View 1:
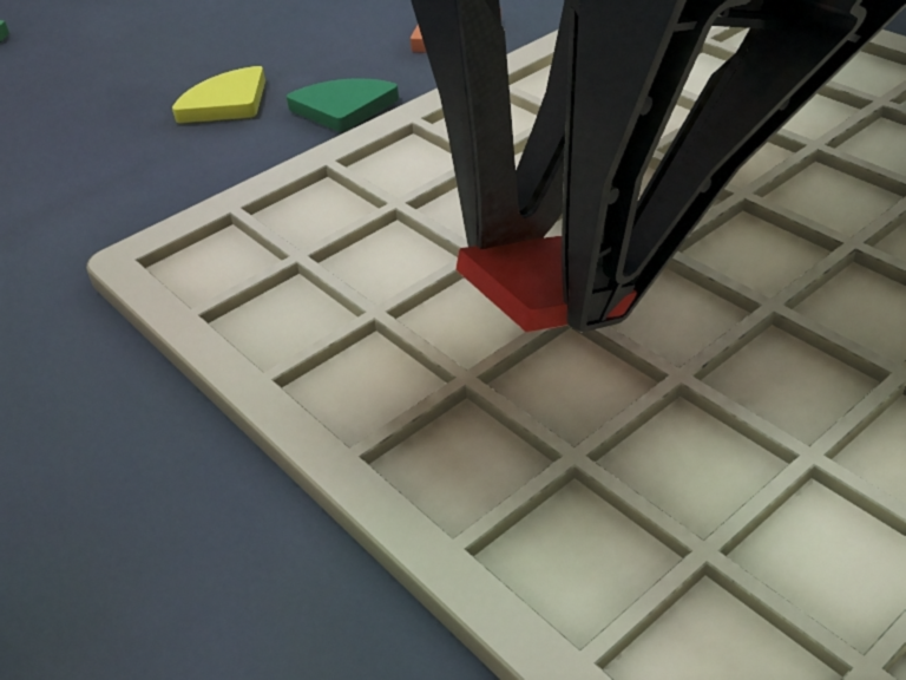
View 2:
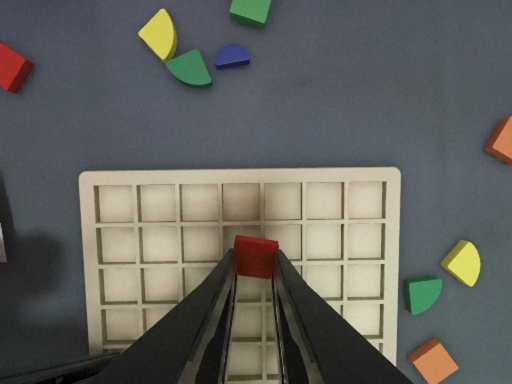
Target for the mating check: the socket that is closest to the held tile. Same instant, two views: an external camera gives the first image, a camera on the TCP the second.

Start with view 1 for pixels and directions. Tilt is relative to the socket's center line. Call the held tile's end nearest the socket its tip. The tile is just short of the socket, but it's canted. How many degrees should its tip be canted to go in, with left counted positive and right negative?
-12°
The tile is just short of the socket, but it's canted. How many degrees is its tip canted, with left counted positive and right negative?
+12°
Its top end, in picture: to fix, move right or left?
left
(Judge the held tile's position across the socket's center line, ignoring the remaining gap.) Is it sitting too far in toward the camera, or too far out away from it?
Too far out away from it
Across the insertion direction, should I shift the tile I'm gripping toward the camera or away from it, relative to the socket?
I should shift it toward the camera.
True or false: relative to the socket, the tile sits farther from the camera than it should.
True
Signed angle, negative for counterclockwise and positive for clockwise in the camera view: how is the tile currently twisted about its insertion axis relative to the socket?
11°
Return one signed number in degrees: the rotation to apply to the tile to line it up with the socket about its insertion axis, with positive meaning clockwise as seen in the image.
-11
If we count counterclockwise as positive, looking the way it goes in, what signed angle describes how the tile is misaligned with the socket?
-11°
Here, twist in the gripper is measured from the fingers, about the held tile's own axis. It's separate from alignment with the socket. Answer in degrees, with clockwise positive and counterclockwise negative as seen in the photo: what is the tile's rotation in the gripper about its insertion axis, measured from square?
+10°
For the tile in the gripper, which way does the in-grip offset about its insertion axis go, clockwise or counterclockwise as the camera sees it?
clockwise
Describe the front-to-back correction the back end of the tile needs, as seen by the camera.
Leaning toward the camera
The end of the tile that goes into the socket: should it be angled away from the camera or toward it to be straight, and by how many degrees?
Away from the camera, 12°
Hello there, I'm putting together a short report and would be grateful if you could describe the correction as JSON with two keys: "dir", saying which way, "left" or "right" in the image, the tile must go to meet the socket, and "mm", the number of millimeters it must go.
{"dir": "right", "mm": 5.5}
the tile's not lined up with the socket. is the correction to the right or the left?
to the right
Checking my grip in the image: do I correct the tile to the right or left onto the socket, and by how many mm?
Right, 5.5 mm
